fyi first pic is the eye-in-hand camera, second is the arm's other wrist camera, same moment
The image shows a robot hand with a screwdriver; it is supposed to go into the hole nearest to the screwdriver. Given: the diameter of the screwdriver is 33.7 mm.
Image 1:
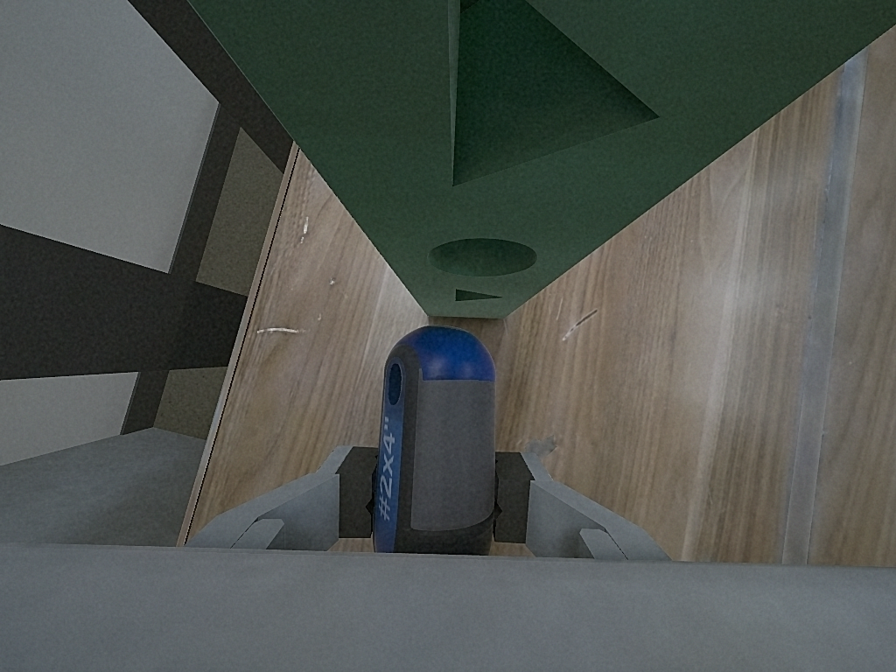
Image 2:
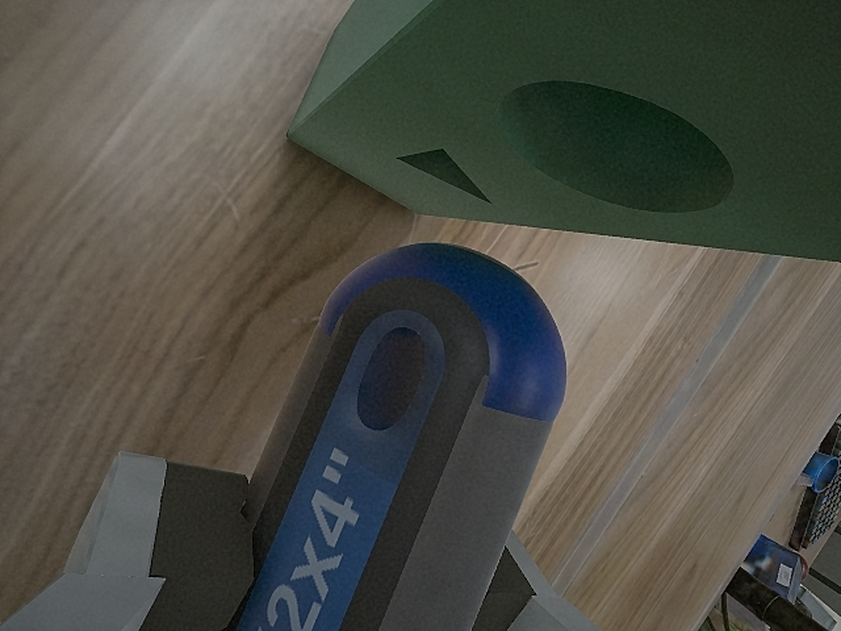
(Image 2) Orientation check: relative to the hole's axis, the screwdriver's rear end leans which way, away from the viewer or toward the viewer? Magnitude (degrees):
5° toward
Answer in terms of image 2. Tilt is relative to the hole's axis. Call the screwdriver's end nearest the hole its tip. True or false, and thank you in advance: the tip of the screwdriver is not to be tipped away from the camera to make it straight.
True
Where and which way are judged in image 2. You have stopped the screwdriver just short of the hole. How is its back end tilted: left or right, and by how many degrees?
Right, 4°
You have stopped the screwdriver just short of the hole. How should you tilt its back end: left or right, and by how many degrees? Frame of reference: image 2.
Left, 4°
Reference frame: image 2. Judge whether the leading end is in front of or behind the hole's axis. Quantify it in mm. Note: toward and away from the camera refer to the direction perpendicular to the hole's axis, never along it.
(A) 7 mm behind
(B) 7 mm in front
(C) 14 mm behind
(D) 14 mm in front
B
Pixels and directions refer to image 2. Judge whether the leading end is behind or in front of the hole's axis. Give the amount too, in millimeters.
7 mm in front
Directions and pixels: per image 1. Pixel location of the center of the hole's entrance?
[480, 261]
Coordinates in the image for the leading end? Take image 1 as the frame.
[442, 328]
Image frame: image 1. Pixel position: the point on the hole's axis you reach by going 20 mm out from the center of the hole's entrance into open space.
[478, 322]
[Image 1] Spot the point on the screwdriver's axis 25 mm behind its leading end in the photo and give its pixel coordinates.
[438, 409]
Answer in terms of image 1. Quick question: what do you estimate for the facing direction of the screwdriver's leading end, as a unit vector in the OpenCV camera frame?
[0.04, -0.98, 0.18]
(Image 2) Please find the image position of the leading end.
[479, 260]
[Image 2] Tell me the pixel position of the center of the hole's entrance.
[602, 157]
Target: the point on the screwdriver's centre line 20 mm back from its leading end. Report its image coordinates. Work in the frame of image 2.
[423, 394]
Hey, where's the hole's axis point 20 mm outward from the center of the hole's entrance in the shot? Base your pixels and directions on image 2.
[541, 278]
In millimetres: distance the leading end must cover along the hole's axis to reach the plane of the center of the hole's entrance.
22 mm
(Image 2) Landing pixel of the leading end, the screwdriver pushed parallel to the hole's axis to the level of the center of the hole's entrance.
[552, 112]
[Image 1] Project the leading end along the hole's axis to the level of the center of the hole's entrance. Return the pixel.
[445, 259]
